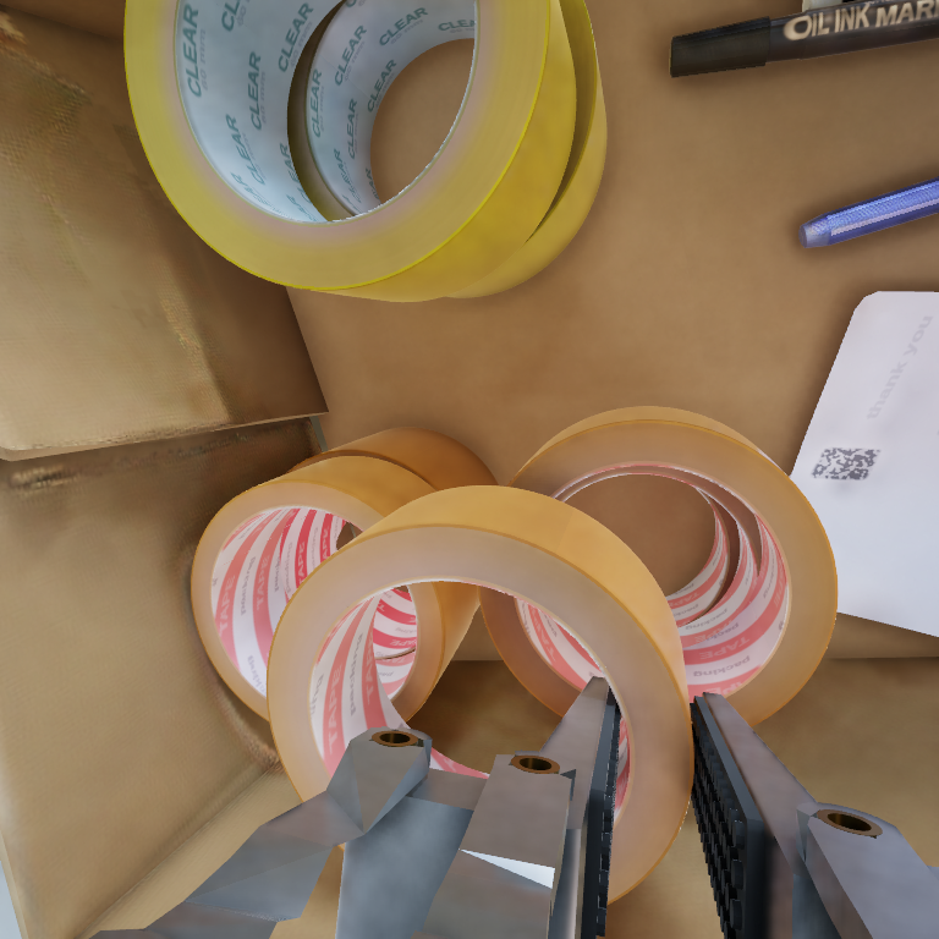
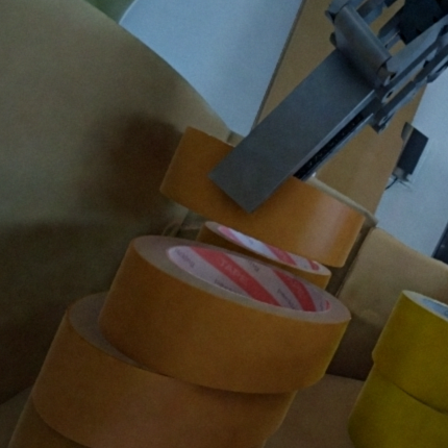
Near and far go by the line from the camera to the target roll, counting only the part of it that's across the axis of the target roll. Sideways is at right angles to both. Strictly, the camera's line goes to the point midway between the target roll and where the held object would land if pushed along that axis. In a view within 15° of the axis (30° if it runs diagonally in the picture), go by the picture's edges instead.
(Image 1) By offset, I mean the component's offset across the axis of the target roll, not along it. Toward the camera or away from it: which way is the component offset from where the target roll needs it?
Away
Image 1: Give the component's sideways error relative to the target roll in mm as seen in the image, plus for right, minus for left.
-36 mm
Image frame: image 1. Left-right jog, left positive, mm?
-36 mm
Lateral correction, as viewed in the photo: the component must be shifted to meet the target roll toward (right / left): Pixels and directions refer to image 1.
Right
